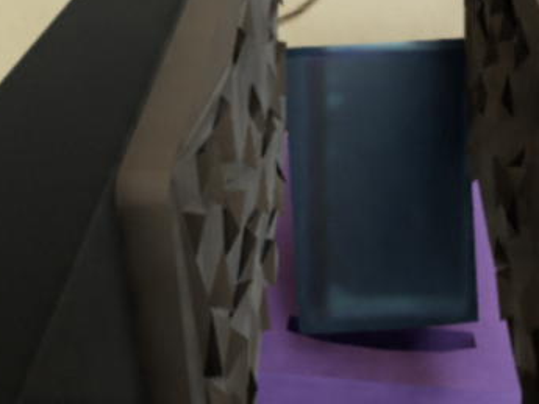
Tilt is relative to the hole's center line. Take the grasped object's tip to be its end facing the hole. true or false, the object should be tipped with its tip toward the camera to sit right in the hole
false
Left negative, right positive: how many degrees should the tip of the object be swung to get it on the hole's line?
-14°
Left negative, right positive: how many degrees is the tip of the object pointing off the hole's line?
14°
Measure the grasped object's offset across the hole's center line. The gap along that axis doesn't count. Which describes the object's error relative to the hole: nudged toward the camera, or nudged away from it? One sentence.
It's nudged toward the camera.
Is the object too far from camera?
No
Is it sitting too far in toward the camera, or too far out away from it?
Too far in toward the camera
